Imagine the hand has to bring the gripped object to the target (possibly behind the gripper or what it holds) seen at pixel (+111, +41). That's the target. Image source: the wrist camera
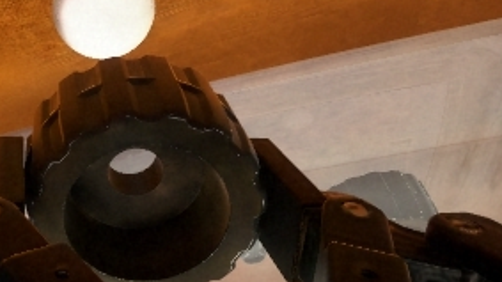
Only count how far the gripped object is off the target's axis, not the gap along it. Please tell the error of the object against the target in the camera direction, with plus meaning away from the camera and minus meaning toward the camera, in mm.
+3 mm
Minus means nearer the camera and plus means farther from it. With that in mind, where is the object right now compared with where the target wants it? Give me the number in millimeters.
+3 mm
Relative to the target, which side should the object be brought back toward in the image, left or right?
Right
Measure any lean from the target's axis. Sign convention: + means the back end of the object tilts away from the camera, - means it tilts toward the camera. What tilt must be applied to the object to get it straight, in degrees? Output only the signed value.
+23
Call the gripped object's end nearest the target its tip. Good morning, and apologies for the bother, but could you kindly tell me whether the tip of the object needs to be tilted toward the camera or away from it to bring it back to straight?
Toward
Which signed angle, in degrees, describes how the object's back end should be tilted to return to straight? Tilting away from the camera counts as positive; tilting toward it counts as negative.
+23°
